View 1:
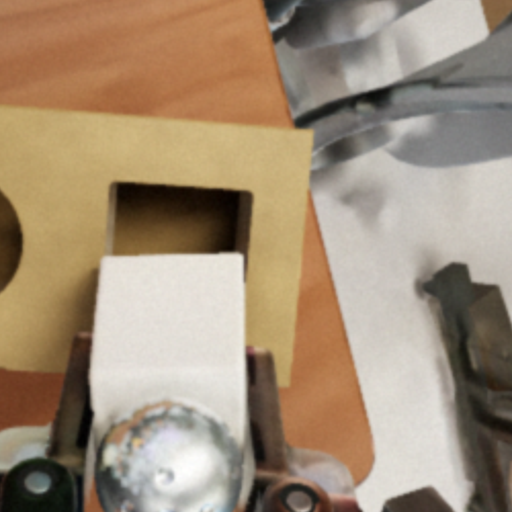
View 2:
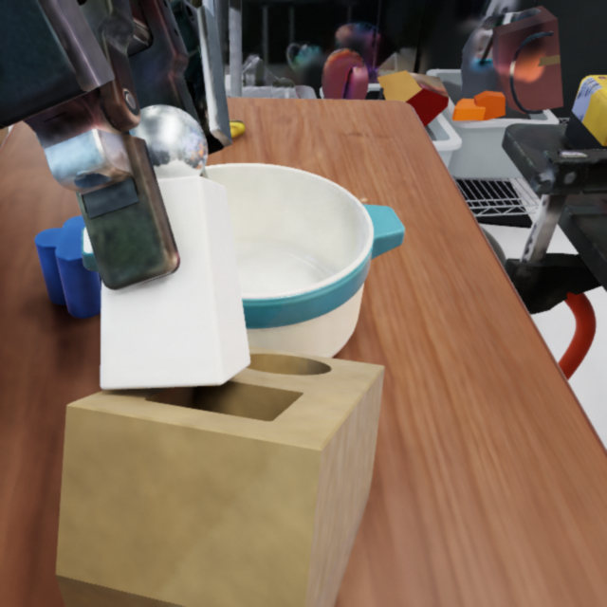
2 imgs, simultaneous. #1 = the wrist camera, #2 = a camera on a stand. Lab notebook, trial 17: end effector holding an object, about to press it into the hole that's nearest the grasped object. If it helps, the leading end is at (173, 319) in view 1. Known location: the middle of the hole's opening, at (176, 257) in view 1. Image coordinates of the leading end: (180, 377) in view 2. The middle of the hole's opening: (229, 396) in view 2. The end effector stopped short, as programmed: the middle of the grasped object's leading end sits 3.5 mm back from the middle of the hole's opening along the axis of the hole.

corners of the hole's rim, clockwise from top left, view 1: (109, 179), (254, 191), (241, 332), (99, 322)
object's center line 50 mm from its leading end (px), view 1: (170, 420)
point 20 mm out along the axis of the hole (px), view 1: (177, 270)
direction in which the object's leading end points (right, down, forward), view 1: [-0.02, -0.28, 0.96]
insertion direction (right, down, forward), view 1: [-0.04, -0.11, 0.99]
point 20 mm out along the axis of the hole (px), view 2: (235, 329)
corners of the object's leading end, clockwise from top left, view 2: (98, 390), (145, 370), (252, 365), (223, 385)
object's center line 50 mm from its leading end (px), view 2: (167, 208)
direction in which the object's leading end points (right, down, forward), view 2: [0.07, 1.00, 0.06]
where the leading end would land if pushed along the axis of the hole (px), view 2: (179, 388)
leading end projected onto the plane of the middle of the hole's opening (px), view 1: (173, 316)
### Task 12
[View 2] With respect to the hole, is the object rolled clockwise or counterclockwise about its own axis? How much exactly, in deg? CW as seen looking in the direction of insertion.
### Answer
counterclockwise, 6 deg
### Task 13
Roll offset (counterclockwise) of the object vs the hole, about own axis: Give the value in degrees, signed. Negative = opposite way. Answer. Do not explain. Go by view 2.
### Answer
6
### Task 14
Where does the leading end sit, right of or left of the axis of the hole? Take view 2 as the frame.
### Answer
left
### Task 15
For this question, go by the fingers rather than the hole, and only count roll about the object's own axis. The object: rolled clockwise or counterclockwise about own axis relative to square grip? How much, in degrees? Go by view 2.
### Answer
counterclockwise, 7 deg
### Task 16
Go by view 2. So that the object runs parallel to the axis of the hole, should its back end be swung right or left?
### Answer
right
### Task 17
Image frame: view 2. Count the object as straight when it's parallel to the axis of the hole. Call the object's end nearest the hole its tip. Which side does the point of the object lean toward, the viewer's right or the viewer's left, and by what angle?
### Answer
The viewer's right, 9°
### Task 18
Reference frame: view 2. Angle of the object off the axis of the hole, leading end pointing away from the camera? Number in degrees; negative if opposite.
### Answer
-4
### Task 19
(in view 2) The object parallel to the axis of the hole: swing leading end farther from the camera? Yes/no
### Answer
yes
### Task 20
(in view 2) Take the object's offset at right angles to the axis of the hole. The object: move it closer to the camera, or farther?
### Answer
Closer
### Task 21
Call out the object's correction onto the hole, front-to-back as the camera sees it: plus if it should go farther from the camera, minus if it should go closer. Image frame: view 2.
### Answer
-5.2 mm
